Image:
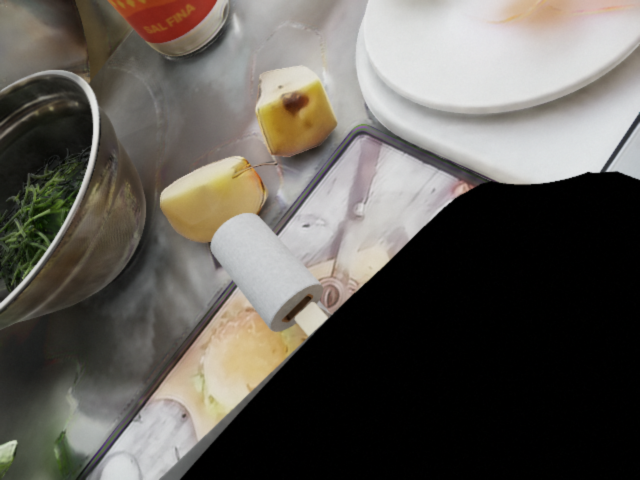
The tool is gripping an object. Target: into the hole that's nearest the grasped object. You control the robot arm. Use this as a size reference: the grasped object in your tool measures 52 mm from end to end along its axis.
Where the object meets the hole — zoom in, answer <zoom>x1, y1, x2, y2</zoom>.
<zoom>250, 260, 350, 360</zoom>
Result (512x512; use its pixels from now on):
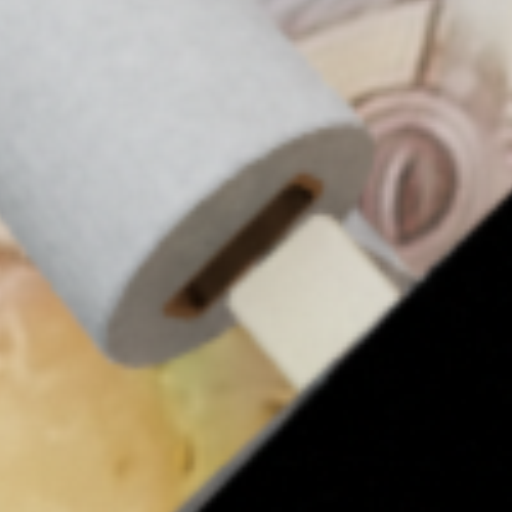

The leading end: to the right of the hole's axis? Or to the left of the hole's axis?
right

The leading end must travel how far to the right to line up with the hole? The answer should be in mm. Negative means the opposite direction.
-1.6
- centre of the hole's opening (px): (245, 248)
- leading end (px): (276, 254)
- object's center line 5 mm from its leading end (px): (311, 297)
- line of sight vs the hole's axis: 69°
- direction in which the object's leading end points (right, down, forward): [-0.63, -0.64, 0.44]
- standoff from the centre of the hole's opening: 2.3 mm
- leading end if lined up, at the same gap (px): (261, 267)
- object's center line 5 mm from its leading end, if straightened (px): (312, 297)
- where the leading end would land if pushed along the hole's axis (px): (260, 236)
